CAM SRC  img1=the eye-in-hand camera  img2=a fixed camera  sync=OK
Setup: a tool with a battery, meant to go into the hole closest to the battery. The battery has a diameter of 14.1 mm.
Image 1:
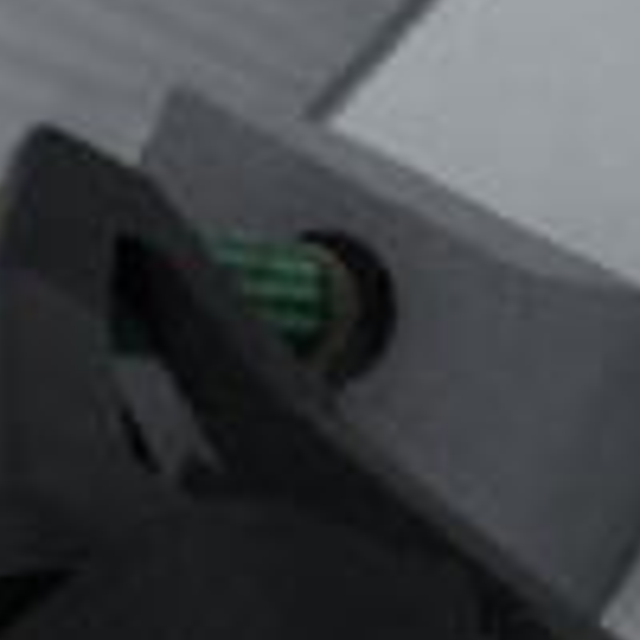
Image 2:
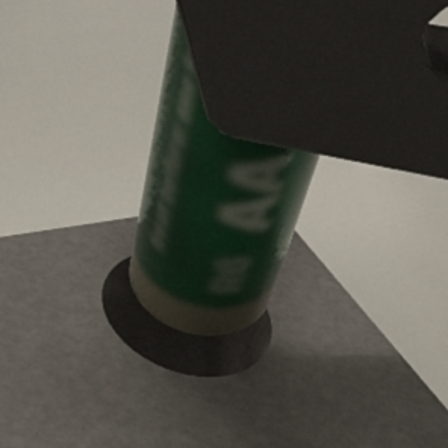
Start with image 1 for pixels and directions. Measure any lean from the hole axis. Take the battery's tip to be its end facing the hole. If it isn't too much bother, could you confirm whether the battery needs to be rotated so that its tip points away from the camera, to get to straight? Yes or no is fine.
Yes
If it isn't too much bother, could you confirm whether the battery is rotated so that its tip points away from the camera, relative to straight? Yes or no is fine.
No
